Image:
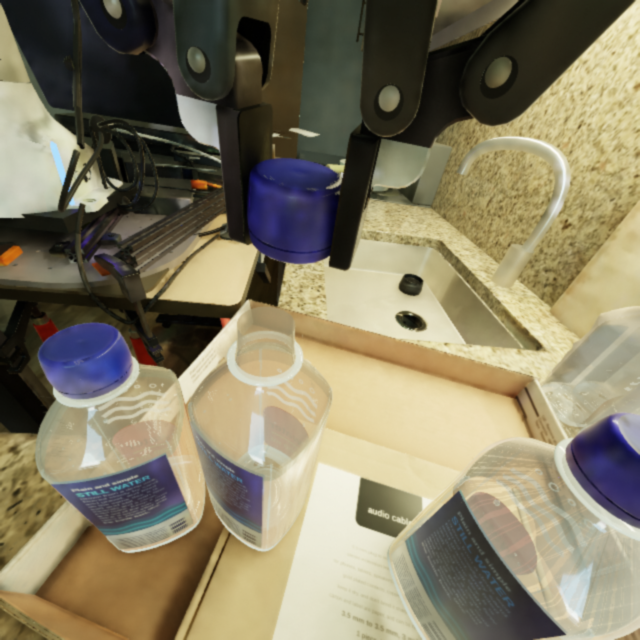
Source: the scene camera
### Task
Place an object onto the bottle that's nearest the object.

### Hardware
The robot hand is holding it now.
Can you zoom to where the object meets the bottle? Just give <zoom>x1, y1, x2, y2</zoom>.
<zoom>190, 150, 440, 400</zoom>
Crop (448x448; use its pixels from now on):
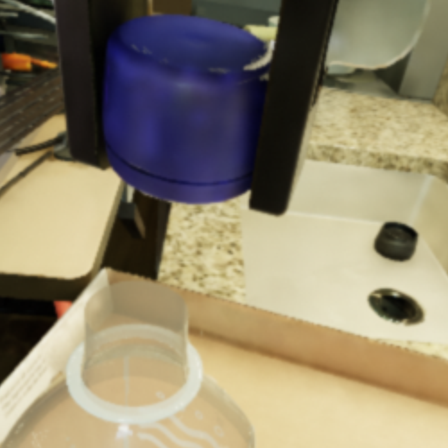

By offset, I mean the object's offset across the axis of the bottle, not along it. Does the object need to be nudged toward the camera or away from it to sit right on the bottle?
Toward it

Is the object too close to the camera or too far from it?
Too far

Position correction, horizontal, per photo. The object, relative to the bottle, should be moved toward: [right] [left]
Left

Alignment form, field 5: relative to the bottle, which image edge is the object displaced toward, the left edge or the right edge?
Right edge

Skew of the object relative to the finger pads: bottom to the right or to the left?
Left

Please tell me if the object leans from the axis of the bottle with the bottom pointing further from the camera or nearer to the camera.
Further

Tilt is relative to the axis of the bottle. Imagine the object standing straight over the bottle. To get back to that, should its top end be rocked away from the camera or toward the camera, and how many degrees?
Away from the camera, 9 degrees.

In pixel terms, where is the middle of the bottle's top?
(137, 310)

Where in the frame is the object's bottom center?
(185, 161)

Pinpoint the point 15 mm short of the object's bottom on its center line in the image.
(193, 83)

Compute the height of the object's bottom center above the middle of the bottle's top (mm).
34.0

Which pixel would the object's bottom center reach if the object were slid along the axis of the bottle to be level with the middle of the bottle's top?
(174, 300)

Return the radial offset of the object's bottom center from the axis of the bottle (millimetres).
9.4
